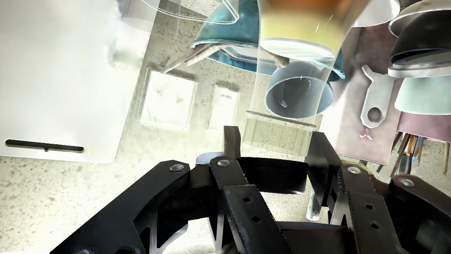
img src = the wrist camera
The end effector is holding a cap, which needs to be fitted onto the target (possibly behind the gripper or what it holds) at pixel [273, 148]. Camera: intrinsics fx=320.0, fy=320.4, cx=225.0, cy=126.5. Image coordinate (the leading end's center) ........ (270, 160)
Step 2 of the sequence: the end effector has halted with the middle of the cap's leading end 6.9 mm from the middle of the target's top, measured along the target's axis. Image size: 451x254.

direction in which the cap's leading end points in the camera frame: [0.09, -0.98, 0.16]
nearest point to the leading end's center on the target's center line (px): (270, 160)

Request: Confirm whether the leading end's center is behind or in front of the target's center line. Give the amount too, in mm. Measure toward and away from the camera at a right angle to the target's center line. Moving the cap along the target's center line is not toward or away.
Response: Hard to tell from this view: probably between 6.0 mm in front and 20.0 mm behind. I'd look again from closer, or from another side.
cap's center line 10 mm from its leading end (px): (268, 179)

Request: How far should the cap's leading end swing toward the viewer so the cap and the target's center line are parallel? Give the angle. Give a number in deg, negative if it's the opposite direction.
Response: 11

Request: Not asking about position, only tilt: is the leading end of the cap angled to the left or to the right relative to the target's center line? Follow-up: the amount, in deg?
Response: left, 9°

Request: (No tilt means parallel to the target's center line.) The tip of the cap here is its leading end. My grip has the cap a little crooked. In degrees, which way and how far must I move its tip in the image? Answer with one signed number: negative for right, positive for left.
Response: -9°
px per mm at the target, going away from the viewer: 0.2
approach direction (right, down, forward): [0.22, -0.97, -0.05]
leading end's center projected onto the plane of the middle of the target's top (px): (273, 148)
